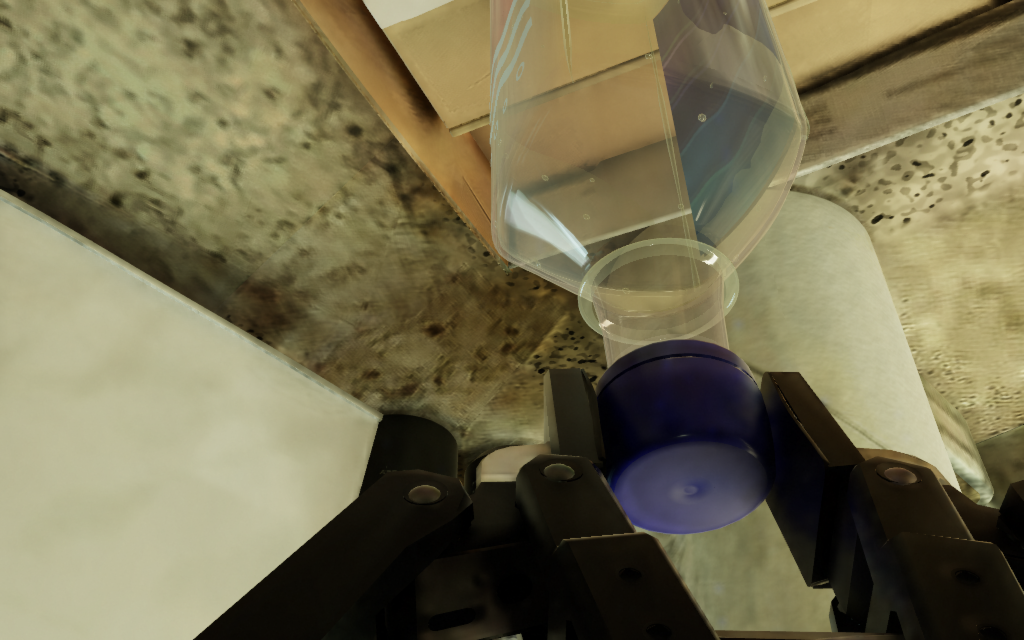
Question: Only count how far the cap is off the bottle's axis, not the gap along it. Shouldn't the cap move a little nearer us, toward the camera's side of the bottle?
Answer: Yes

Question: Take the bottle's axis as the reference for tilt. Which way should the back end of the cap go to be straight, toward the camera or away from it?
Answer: Away from the camera, by 8°.

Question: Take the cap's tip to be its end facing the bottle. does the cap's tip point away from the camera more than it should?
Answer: yes
